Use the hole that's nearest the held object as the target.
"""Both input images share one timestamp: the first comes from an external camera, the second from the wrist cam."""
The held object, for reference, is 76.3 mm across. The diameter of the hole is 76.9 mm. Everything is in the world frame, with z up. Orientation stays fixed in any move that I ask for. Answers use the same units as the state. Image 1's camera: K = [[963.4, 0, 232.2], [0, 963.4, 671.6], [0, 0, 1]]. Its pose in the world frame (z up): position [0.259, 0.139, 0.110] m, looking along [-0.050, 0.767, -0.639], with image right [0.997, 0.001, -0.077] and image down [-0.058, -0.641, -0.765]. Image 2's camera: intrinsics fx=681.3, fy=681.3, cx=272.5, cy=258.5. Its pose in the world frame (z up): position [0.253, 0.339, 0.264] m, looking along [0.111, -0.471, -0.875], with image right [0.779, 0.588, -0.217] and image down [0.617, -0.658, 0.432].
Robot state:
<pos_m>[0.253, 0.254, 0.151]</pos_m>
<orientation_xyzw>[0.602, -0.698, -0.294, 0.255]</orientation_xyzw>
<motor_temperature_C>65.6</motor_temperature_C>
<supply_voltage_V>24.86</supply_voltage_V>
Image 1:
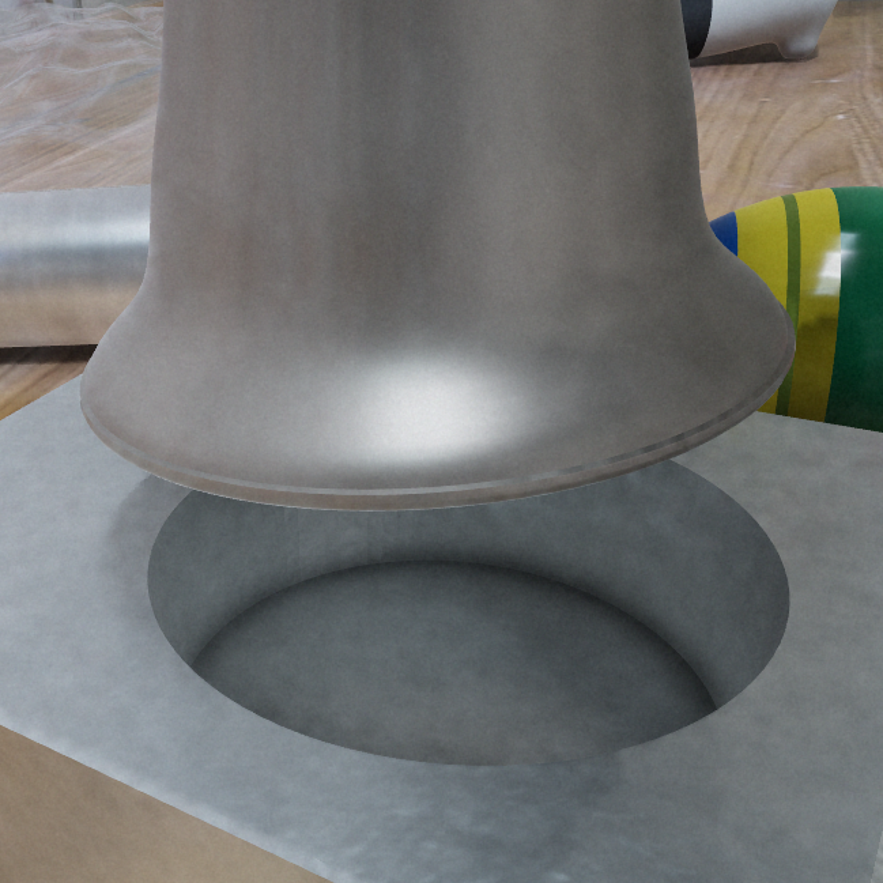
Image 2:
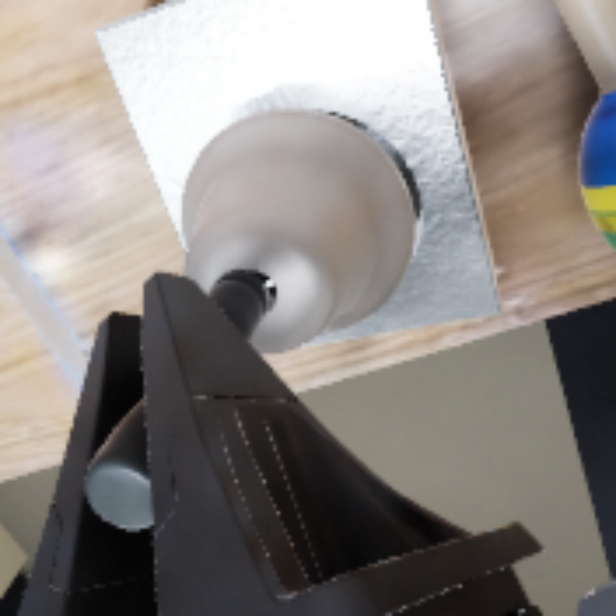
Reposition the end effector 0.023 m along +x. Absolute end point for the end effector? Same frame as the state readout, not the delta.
[0.276, 0.254, 0.151]
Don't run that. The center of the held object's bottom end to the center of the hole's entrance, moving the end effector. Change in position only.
[0.005, -0.004, -0.024]
